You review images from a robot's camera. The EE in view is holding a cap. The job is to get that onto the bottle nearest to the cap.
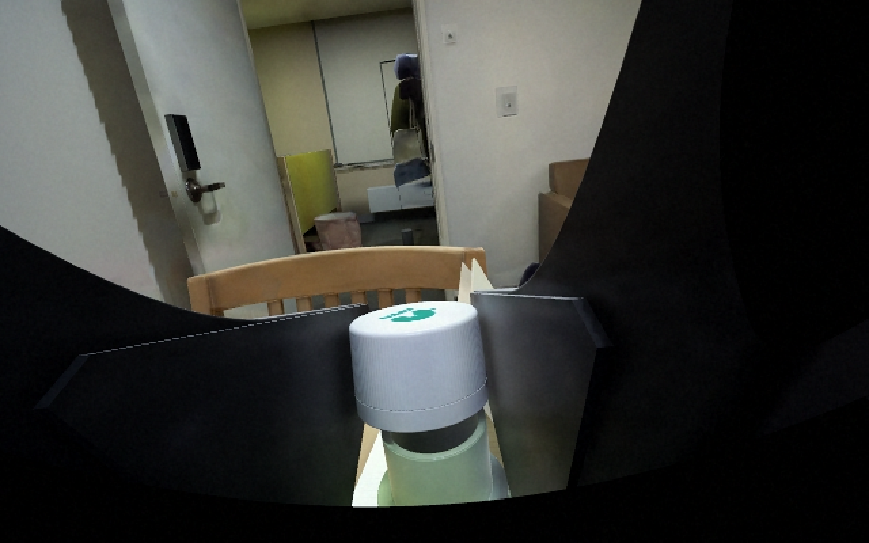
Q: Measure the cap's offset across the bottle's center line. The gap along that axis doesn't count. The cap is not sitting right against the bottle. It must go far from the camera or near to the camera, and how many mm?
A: Near to the camera, by 2 mm.
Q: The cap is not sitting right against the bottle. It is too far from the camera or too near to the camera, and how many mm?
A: Too far from the camera, by 2 mm.
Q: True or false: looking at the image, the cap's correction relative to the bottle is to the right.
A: True
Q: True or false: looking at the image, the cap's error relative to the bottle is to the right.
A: False
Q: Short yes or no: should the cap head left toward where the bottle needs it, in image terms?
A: No
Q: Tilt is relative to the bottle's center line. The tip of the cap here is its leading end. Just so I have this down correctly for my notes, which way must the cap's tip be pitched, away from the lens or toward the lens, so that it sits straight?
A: Away
